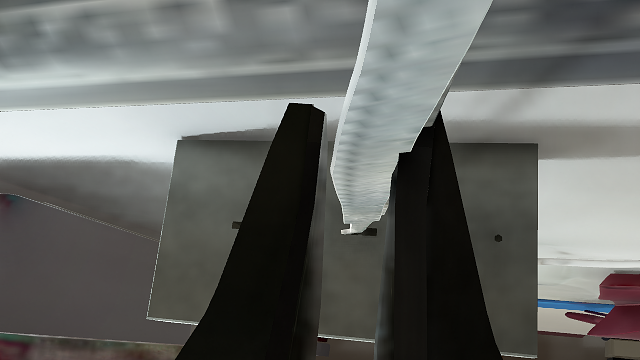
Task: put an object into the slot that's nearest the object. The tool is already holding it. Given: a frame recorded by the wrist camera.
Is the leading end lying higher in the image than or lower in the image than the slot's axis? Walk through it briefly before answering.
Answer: Leading end at [352, 231], slot at [363, 231]
Gap along the axis ≈ 6.3 mm
Pushed straight in, it lands at [356, 235]
Its miss has a component of 3.7 px toward the bottom of the picture
Scale that way ≈ 3.13 px/mm
Offset = 3.7 / 3.13 = 1.2 mm
So: Lower
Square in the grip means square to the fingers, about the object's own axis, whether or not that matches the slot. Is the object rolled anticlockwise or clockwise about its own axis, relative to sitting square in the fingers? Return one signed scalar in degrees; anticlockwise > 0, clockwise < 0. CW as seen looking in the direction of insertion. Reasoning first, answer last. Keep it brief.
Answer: Across its leading end, its midline runs from [342, 232] to [361, 230]
Square in the fingers, that would run from [342, 230] to [361, 232]
So it's rolled about 12° anticlockwise
So: 12
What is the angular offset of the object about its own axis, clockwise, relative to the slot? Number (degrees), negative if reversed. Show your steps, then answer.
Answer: Across its leading end, its midline runs from [342, 232] to [361, 230]
Matched to the slot, that would run from [342, 230] to [361, 232]
So it's rolled about 11° anticlockwise
So: -11
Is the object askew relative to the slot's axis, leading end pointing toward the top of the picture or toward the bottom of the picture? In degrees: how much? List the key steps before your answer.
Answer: Leading end at [352, 231]
50 mm back along its center line: [355, 210]
If it were straight, that would be at [308, 187]
The difference has a component of 24.5 px toward the bottom of the picture
At about 4.3 px/mm, that's 24.5 / 4.3 = 5.7 mm
Its rear end leans asin(5.7 / 50) = 7° that way, so its leading end points toward the top of the picture
So: 7° up
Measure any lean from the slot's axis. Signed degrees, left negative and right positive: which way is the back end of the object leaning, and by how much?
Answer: +12°
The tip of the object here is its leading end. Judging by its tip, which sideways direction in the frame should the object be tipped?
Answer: Right
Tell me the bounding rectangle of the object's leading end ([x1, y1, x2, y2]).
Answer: [342, 228, 361, 234]
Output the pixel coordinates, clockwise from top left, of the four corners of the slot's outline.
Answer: [351, 227], [377, 228], [376, 236], [350, 234]
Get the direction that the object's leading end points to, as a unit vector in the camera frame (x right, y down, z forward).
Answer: [0.04, 0.18, 0.98]
